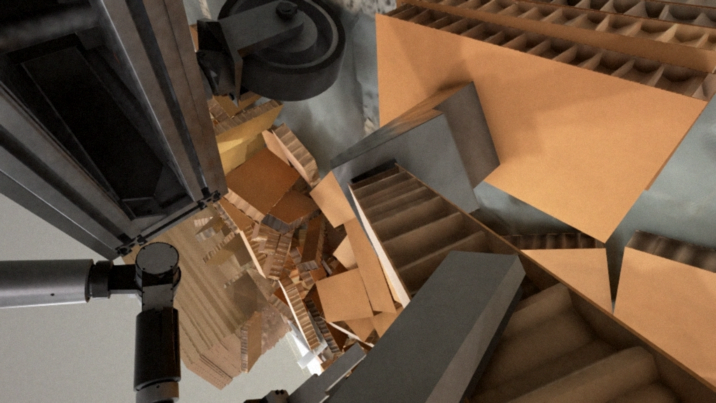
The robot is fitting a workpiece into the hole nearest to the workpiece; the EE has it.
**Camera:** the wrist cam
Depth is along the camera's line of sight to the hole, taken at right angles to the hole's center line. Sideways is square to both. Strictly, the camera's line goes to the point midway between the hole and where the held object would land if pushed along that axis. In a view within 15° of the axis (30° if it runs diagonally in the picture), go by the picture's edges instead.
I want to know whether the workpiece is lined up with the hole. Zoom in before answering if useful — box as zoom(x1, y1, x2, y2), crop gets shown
zoom(250, 110, 460, 320)
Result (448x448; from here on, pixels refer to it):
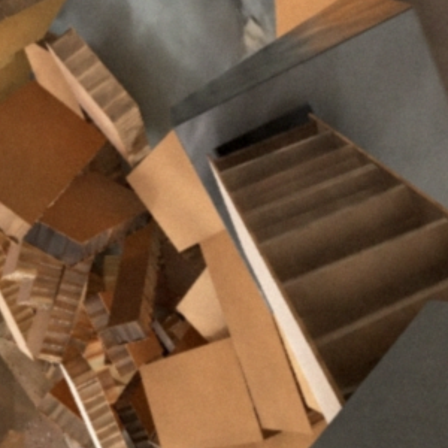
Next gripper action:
Tilt the workpiece's back end 4 degrees to the left, pivoting on its leading end. Twist it 6 degrees anticlockwise, as seen from its back end. Move the workpiece 3.2 mm to the right. Then guide it straight in.
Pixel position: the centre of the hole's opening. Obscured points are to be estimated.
x=285, y=171
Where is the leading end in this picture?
x=276, y=183
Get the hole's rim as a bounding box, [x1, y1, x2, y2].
[212, 99, 355, 240]
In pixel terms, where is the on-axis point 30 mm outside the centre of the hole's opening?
x=310, y=216
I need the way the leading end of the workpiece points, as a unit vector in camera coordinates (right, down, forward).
[-0.16, -0.29, 0.94]
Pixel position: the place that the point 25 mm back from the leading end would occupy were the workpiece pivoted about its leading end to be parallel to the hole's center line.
x=295, y=222
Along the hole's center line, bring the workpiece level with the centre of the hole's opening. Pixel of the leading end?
x=273, y=176
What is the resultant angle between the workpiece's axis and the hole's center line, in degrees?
4
